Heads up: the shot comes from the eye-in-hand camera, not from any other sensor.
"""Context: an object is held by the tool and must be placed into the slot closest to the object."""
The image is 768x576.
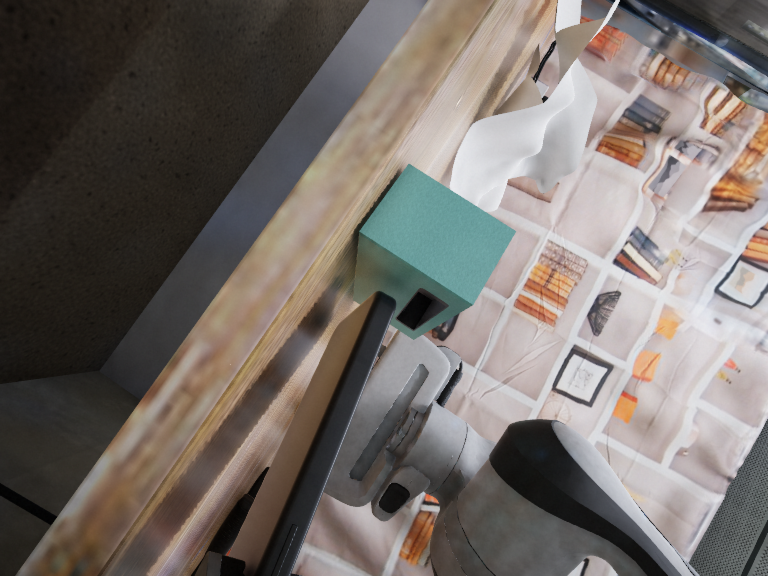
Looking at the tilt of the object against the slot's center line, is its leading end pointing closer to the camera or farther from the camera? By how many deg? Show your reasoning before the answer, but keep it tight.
If it were straight, the object would be seen about 80° from end-on
It's seen about 67° from end-on
Its tail end leans 80 - 67 = 13° closer to the camera, so its leading end points farther from the camera
Answer: Farther, 13°
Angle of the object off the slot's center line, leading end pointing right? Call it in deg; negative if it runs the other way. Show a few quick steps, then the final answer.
Leading end at (364, 311)
50 mm back along its center line: (329, 391)
If it were straight, that would be at (315, 384)
The difference has a component of 16.3 px right
At about 1.84 px/mm, that's 16.3 / 1.84 = 8.9 mm
Its tail end leans asin(8.9 / 50) = 10° that way, so its leading end points left
Answer: -10
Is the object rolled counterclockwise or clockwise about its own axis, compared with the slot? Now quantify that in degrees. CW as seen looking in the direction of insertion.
Clockwise, 12°
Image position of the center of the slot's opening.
(416, 313)
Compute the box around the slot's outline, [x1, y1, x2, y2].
[396, 289, 446, 330]
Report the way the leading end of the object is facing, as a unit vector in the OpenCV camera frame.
[0.35, -0.82, 0.46]
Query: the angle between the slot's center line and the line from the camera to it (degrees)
76°
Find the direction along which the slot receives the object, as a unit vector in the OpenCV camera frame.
[0.54, -0.80, 0.26]
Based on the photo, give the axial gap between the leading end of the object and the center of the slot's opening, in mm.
15.2 mm
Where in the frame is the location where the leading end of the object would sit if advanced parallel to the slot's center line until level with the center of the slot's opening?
(378, 290)
